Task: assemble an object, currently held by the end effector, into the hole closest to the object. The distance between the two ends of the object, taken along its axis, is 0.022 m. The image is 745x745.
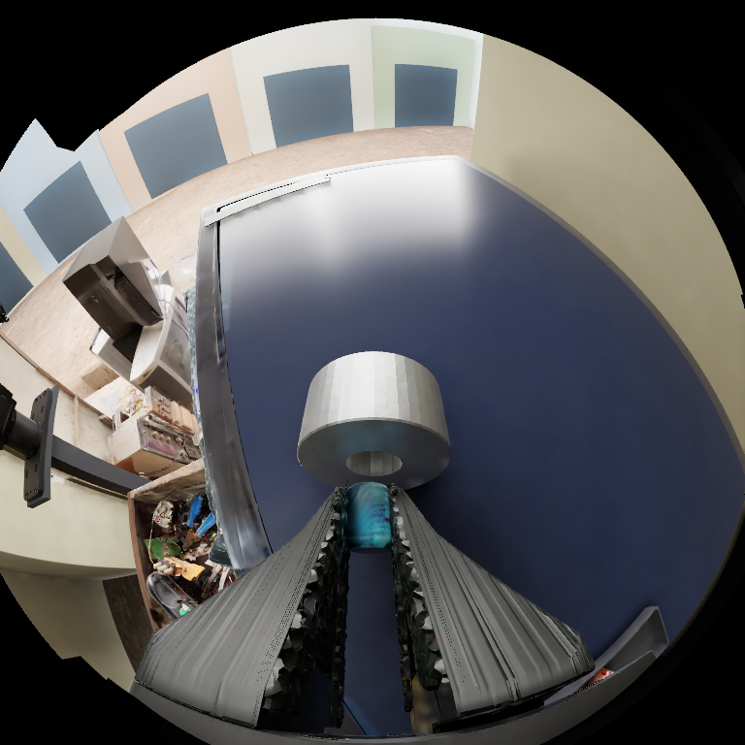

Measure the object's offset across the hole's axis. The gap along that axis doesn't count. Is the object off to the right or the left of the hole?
It's off to the left.
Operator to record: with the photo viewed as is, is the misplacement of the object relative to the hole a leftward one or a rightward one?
Leftward
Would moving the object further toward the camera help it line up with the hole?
No
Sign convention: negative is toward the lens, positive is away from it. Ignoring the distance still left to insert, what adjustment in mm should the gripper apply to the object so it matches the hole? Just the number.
2
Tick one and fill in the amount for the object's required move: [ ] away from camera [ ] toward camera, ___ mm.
Away from camera, 2 mm
